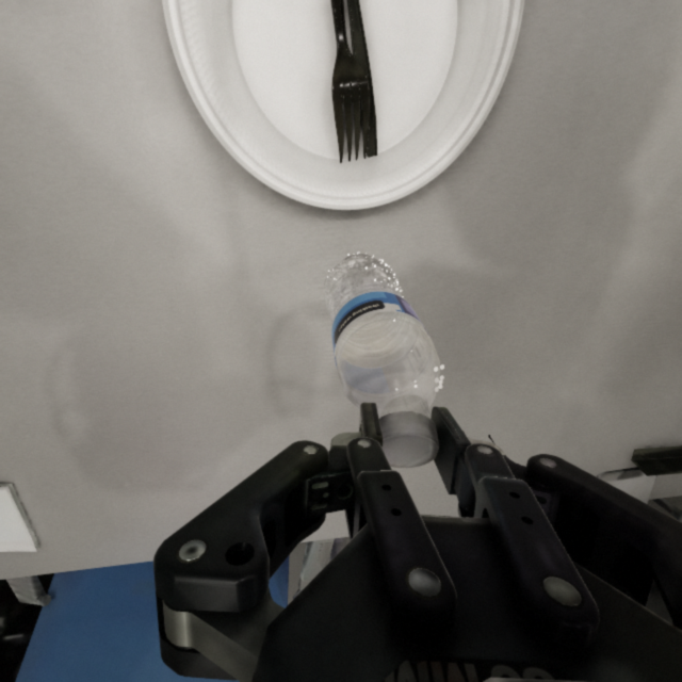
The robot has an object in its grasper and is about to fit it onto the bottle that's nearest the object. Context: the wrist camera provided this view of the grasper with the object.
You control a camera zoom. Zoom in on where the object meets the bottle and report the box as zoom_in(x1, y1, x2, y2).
zoom_in(340, 380, 460, 500)
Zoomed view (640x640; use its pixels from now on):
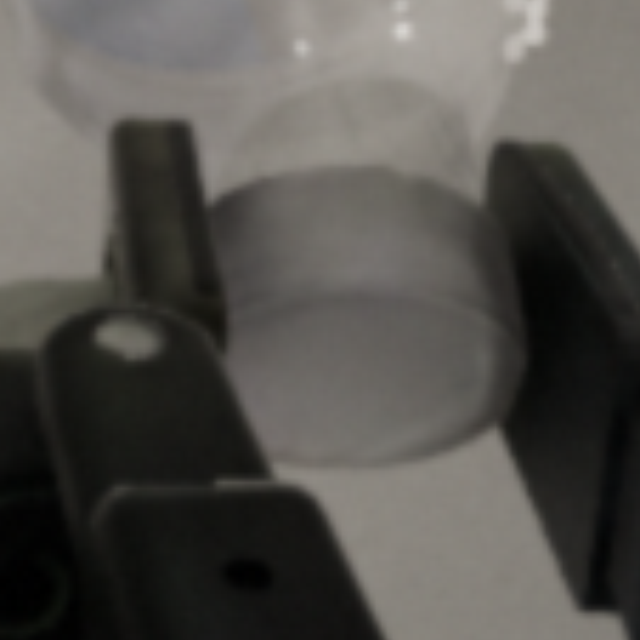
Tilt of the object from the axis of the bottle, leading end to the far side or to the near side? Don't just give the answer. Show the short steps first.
If it were straight, the object would be seen about 46° from end-on
It's seen about 57° from end-on
Its back end leans 57 - 46 = 11° to the far side, so its leading end points to the near side
Final answer: near side
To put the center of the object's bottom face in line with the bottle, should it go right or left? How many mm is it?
3.2 mm right
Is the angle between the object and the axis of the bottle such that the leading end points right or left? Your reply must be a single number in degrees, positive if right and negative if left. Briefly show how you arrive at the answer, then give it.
Leading end at [336, 261]
10 mm back along its center line: [347, 366]
If it were straight, that would be at [366, 348]
The difference has a component of 23.6 px left
At about 12.1 px/mm, that's 23.6 / 12.1 = 2.0 mm
Its back end leans asin(2.0 / 10) = 12° that way, so its leading end points right
Final answer: +12
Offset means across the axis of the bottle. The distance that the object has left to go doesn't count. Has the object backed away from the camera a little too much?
No
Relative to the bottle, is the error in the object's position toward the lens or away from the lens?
Toward the lens
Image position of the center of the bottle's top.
[370, 248]
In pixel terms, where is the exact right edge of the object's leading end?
[508, 236]
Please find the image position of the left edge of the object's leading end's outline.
[171, 285]
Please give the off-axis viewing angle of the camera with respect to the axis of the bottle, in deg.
46
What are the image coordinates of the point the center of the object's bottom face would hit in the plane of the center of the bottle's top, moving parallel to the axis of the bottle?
[322, 218]
